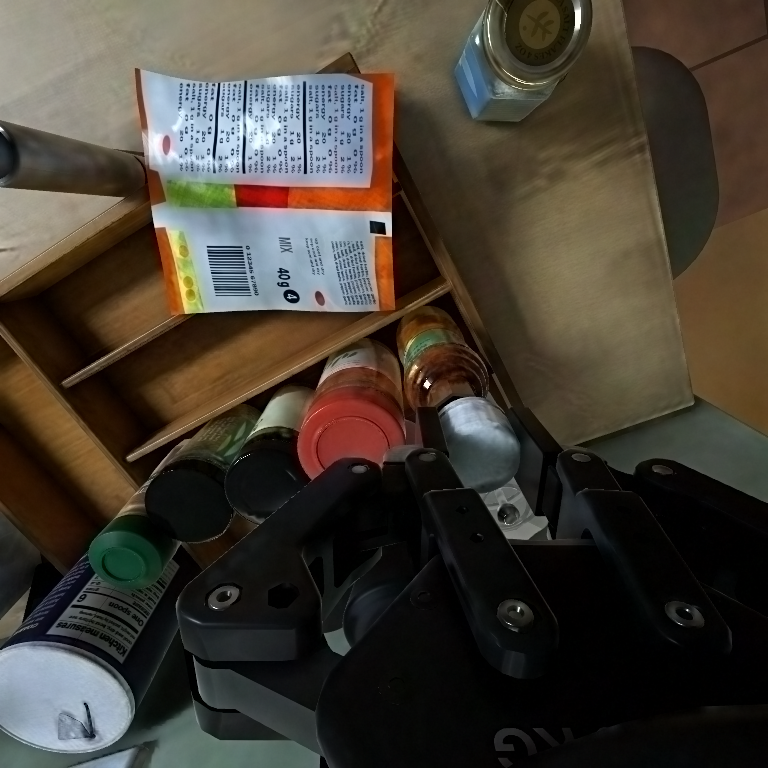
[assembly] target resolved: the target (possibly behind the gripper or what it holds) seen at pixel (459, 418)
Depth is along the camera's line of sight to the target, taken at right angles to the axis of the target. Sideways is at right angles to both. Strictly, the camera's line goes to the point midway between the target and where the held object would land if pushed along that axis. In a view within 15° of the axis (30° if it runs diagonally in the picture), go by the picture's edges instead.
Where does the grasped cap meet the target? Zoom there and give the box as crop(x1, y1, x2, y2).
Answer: crop(370, 350, 530, 510)
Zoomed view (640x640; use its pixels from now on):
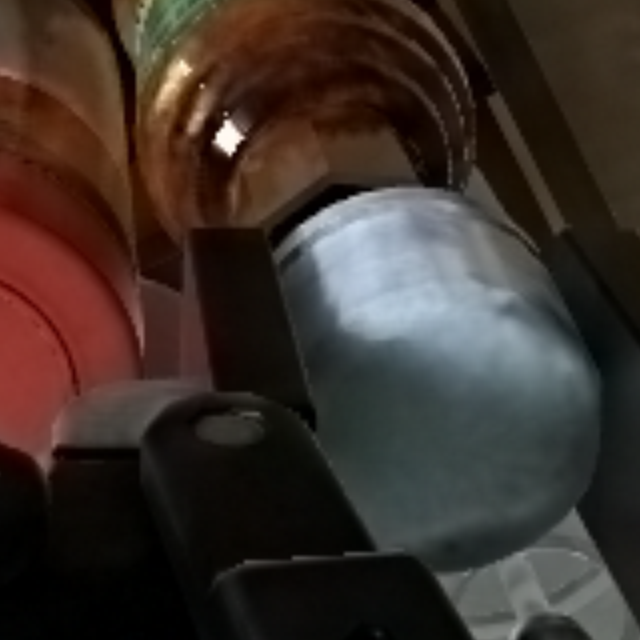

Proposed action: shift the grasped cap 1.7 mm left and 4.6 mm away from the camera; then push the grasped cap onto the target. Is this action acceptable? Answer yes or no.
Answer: Yes. It's already straight, so go ahead.
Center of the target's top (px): [357, 272]
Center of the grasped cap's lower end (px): [400, 333]
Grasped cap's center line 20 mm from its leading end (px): [442, 437]
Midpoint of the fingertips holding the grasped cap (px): [401, 325]
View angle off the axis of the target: 26°
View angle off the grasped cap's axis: 27°
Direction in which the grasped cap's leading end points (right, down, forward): [0.00, -0.33, 0.95]

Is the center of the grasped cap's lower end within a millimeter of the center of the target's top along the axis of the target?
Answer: No
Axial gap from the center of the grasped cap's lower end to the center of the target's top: 25.0 mm
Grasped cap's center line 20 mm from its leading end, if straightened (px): [443, 439]
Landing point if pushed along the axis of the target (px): [358, 230]
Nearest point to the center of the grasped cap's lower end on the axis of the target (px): [398, 381]
